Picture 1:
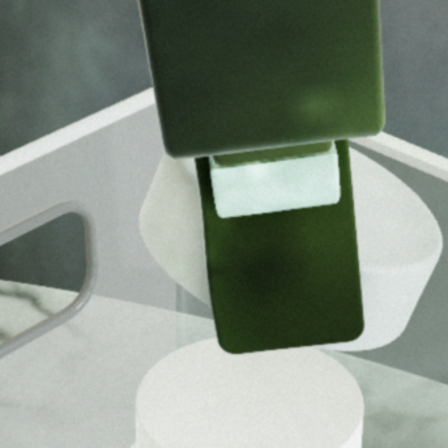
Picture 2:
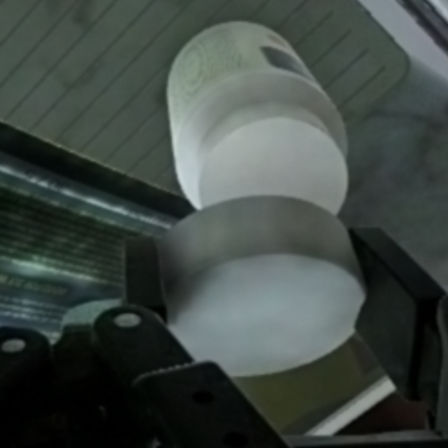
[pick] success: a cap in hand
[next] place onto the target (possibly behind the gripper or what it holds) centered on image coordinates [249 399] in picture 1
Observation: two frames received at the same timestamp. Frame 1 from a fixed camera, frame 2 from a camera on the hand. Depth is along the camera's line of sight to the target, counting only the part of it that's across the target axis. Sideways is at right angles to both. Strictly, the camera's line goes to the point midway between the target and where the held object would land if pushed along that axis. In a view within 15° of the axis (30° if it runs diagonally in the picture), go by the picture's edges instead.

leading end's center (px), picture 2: [247, 264]
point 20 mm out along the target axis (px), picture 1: [252, 306]
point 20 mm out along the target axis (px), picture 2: [286, 221]
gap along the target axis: 36 mm
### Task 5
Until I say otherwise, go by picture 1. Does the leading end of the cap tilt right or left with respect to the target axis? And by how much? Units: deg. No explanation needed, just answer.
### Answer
20° left
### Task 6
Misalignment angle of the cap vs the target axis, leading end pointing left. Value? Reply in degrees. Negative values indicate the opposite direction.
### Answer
20
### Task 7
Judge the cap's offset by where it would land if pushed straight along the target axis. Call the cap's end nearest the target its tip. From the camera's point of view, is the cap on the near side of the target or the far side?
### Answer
The near side.
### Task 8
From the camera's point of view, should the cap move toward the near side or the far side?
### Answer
Toward the far side.
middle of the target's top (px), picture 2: [273, 187]
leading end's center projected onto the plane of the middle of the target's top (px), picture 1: [268, 440]
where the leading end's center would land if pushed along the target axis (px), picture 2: [230, 197]
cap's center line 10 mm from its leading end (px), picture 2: [255, 300]
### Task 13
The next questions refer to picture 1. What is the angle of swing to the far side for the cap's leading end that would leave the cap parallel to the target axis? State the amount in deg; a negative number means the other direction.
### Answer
4
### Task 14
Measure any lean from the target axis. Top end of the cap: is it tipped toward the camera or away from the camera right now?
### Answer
away
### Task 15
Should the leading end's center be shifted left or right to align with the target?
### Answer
left
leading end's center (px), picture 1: [274, 265]
